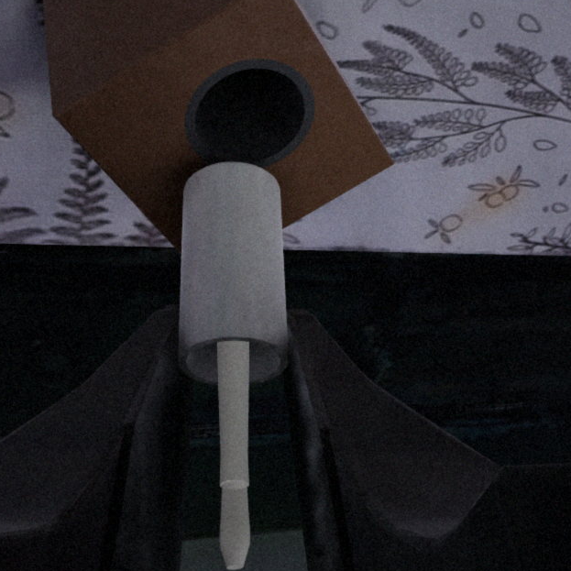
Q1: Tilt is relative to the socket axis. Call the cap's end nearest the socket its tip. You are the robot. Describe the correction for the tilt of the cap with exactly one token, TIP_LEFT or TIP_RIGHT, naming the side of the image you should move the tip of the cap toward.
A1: TIP_LEFT

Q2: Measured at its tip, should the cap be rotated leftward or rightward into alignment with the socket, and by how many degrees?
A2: Leftward, 14°

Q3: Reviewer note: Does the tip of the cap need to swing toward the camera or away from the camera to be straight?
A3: The tip needs to swing 12° away from the camera.

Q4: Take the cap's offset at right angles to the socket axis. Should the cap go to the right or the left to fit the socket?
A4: It should go to the right.

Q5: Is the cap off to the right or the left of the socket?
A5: It's off to the left.

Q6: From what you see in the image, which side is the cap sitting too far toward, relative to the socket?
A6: The left

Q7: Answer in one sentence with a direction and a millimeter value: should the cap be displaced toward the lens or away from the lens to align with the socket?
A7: It should be displaced 7.7 mm toward the lens.

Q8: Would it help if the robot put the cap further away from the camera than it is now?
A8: No

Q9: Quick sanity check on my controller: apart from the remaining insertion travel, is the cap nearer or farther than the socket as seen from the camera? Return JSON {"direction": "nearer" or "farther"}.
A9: {"direction": "farther"}
